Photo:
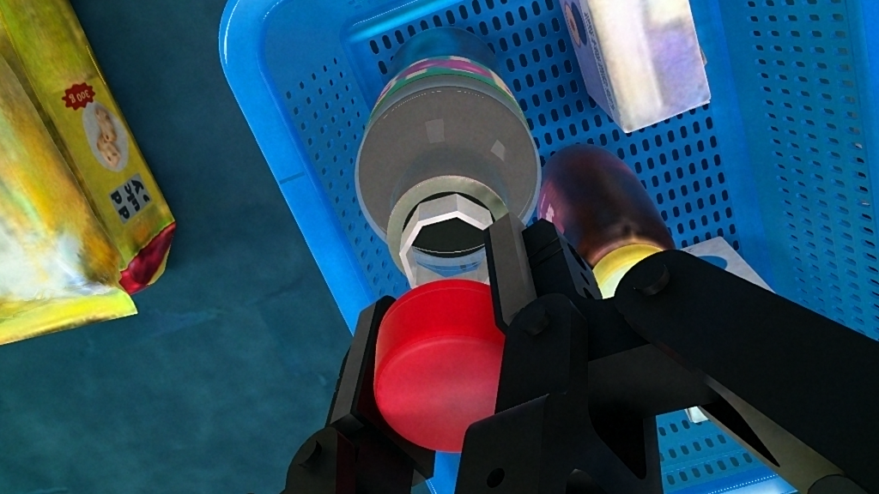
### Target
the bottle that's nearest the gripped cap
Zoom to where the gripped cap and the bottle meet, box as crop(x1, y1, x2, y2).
crop(300, 110, 670, 480)
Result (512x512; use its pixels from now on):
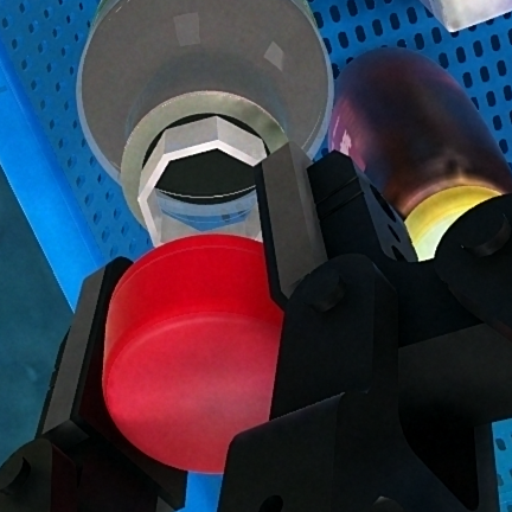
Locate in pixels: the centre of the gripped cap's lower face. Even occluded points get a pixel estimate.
(215, 322)
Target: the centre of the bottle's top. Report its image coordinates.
(209, 206)
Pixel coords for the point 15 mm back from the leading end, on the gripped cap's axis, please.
(214, 396)
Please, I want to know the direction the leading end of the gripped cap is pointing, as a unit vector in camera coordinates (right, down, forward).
[0.03, -0.51, 0.86]
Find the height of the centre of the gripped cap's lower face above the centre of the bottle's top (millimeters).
35.8 mm
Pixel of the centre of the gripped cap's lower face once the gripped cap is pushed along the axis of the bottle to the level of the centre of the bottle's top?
(211, 214)
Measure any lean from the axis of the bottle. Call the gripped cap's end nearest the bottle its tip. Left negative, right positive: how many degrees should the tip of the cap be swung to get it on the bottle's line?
-2.2°
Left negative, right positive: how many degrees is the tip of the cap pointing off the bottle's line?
2.2°
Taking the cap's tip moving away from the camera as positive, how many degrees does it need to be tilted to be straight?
6.4°
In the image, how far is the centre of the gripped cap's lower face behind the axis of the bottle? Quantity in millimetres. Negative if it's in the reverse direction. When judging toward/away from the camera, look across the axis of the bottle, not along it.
+1.5
